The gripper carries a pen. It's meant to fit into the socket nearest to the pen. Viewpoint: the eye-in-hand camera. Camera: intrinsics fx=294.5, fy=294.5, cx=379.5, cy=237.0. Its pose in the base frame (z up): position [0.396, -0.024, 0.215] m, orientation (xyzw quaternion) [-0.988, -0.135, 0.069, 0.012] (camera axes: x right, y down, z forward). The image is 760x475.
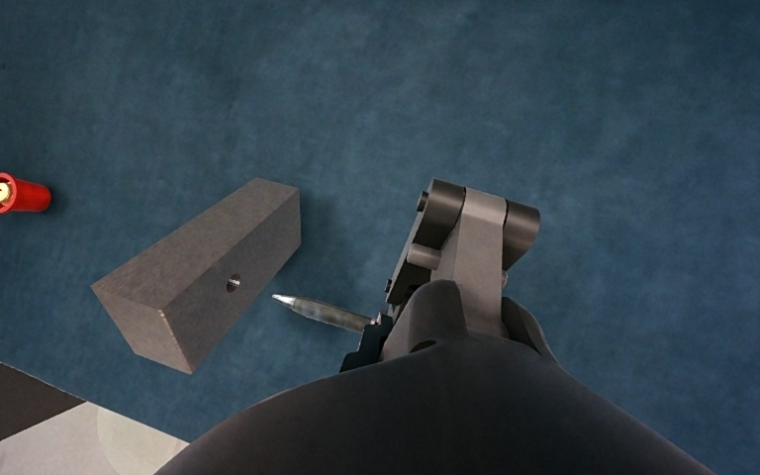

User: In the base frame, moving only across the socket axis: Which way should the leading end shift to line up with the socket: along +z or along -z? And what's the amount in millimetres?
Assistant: 8.5 mm +z

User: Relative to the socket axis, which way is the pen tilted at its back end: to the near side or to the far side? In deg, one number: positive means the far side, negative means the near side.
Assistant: 6

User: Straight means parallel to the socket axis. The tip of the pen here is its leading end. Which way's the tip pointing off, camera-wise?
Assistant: Toward the camera.

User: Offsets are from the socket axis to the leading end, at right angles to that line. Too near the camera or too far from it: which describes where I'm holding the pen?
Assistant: Too far from it.

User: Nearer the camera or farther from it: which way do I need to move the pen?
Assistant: Nearer the camera.

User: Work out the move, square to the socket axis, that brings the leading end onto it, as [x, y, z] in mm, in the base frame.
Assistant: [0.0, 2.8, 8.5]

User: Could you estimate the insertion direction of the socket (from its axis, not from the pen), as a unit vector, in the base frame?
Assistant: [-1.00, 0.00, 0.00]

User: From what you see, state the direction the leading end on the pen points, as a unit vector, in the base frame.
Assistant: [-0.99, 0.02, 0.11]

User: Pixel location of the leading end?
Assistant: x=273, y=296

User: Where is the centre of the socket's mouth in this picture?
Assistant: x=233, y=283

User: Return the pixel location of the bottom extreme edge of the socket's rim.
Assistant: x=229, y=293

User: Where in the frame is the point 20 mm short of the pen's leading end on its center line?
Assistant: x=308, y=307

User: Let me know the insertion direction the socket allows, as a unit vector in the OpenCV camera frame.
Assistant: [-0.95, -0.26, 0.14]

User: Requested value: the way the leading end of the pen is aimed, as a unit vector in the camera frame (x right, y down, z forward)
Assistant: [-0.96, -0.29, 0.03]

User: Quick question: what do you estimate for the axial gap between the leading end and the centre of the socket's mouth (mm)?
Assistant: 18.8

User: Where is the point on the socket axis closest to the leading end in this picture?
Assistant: x=266, y=293

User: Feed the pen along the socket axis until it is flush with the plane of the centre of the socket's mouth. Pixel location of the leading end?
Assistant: x=241, y=286
